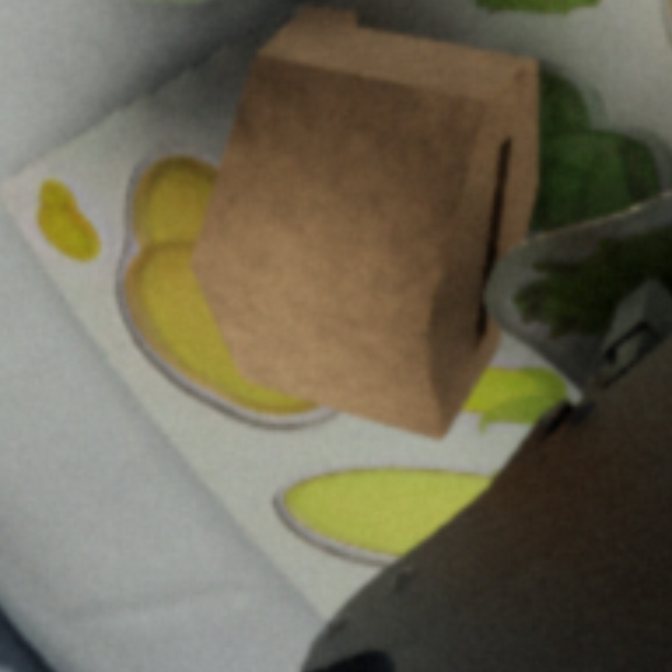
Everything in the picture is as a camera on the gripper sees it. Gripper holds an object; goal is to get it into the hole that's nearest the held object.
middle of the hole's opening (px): (492, 246)
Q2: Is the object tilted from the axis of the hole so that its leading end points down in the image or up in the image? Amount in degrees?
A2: 1.2° down
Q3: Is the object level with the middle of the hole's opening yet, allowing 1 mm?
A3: yes
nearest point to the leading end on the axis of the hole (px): (497, 247)
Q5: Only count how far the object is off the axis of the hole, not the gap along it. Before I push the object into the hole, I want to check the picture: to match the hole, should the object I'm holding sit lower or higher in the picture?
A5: higher
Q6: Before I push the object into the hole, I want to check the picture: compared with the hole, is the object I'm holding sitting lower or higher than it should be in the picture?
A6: lower
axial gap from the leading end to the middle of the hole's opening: 1 mm
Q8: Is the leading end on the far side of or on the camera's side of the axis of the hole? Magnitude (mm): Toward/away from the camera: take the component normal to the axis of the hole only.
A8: Hard to tell from this view: somewhere between 8 mm to the camera's side and 4 mm to the far side. I'd look again from closer, or from another side.
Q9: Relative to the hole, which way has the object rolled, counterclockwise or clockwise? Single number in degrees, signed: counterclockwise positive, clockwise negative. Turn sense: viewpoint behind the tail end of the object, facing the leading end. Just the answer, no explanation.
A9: -7.3
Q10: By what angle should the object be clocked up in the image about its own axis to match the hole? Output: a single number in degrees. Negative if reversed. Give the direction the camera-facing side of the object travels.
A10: -7.3
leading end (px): (487, 285)
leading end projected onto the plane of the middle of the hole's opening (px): (482, 284)
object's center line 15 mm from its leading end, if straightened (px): (578, 306)
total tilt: 1.3°
